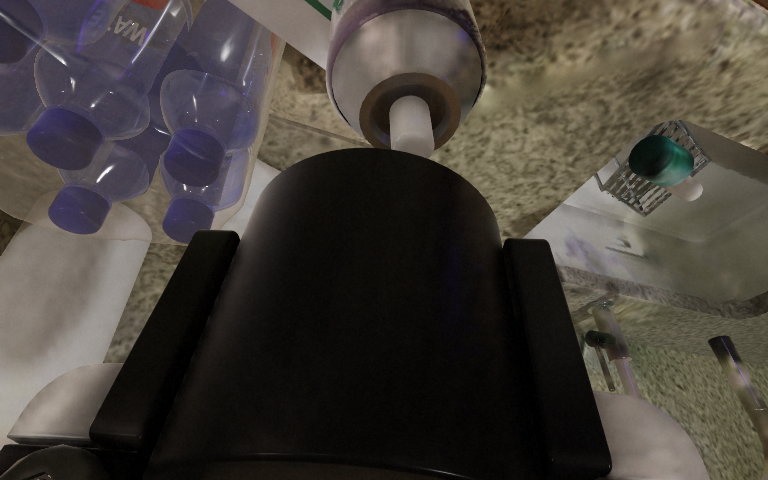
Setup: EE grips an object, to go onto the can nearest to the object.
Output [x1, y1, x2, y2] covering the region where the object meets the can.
[170, 0, 640, 470]
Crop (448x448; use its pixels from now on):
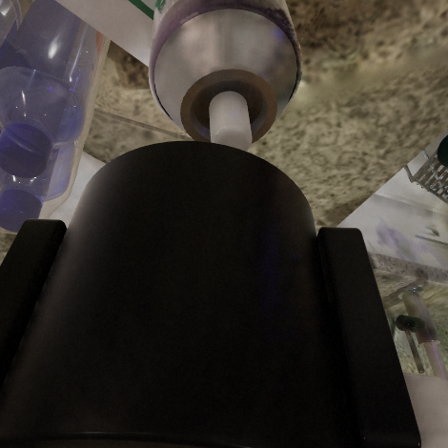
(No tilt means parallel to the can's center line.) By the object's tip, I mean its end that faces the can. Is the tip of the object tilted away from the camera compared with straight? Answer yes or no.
yes
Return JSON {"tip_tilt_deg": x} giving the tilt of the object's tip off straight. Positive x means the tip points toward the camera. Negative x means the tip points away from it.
{"tip_tilt_deg": -7.0}
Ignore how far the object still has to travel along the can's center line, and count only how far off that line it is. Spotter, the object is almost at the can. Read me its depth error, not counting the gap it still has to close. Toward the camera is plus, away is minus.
+5.7 mm
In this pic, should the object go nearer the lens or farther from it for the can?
Farther
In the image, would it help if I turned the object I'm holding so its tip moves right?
No
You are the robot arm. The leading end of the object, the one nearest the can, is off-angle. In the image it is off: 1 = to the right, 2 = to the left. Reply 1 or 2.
1
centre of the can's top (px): x=231, y=144
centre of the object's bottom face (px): x=195, y=238
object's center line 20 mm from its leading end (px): x=186, y=318
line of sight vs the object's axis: 48.8°
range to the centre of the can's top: 11.5 cm
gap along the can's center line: 36.1 mm
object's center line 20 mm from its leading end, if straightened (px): x=196, y=323
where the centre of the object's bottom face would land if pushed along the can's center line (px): x=193, y=131
